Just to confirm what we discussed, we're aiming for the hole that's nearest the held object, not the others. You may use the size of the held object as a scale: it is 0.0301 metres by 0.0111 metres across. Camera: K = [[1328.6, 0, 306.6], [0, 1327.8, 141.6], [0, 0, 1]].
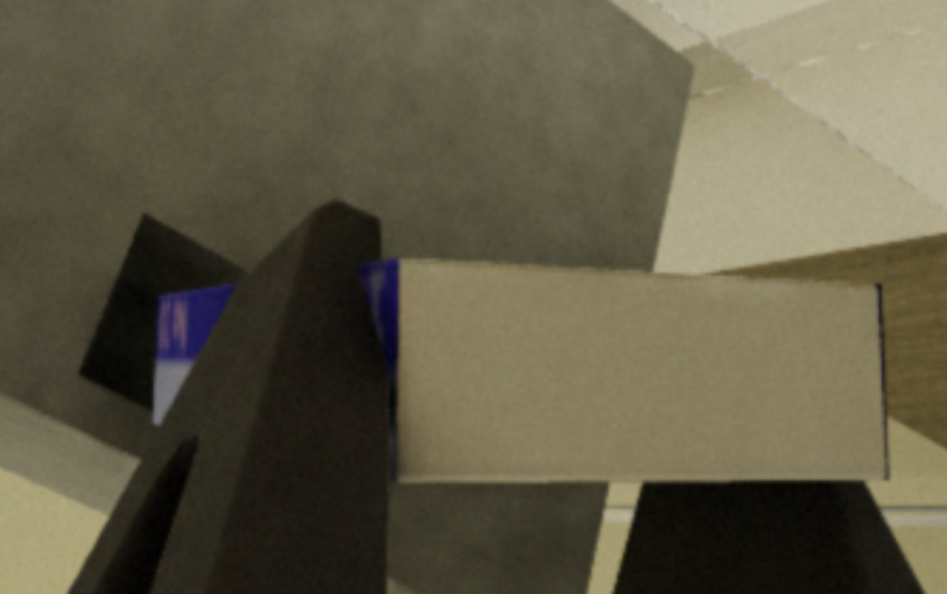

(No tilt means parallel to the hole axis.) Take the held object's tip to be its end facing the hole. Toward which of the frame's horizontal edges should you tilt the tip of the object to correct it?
Toward the bottom edge
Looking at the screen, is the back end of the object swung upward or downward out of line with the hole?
downward
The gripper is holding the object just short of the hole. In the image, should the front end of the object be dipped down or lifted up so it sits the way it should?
down
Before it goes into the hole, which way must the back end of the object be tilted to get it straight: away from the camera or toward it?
The back end must be tilted 15° away from the camera.
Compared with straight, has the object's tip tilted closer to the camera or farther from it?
Farther from the camera.
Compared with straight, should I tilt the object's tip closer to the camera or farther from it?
Closer to the camera.
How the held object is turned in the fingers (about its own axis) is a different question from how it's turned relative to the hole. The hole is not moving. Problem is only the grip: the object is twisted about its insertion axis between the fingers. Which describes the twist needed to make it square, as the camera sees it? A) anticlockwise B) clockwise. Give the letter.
B
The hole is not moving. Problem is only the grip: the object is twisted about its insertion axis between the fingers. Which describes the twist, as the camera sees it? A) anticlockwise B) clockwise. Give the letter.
A
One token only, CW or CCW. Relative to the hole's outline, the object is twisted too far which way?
CCW
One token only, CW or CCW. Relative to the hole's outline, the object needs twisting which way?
CW
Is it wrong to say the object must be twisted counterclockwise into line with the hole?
Yes
